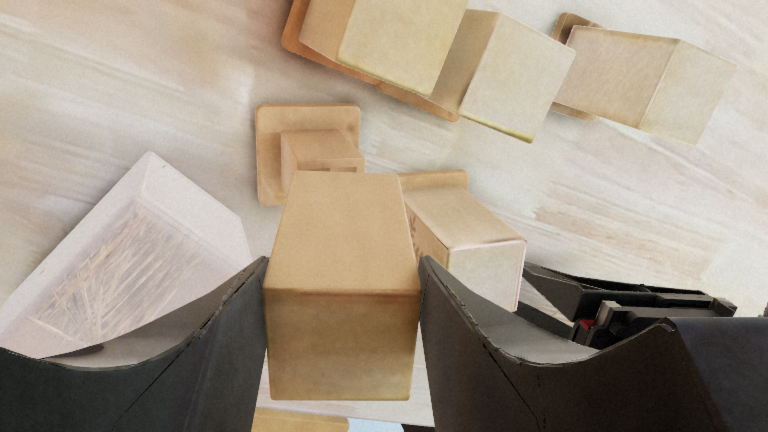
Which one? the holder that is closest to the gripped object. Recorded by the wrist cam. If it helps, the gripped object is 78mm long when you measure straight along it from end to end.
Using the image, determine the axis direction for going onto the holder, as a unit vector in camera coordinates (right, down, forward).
[-0.32, -0.40, 0.86]
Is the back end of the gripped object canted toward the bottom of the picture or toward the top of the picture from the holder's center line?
Down
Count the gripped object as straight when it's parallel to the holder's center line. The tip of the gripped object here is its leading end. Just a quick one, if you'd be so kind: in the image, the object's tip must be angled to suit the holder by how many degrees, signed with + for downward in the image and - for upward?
+3°
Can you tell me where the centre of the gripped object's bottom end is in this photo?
(345, 218)
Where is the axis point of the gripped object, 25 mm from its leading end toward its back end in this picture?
(344, 250)
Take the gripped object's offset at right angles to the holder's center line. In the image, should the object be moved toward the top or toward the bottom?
Top
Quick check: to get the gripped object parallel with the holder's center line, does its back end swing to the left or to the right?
Right
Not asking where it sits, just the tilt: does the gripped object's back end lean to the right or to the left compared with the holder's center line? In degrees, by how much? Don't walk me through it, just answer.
15° left
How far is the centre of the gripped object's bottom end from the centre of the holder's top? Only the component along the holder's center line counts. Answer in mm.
25.1 mm
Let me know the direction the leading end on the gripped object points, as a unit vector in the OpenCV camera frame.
[-0.06, -0.47, 0.88]
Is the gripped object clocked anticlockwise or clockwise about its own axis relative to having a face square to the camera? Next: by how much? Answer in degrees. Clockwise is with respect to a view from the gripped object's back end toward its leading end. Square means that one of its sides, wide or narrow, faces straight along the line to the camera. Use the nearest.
0°
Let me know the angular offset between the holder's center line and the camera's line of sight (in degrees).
25
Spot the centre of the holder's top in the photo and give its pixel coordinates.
(331, 190)
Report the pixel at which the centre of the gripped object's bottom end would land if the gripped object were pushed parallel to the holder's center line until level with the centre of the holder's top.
(331, 196)
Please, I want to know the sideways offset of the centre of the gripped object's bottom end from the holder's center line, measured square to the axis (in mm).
2.8
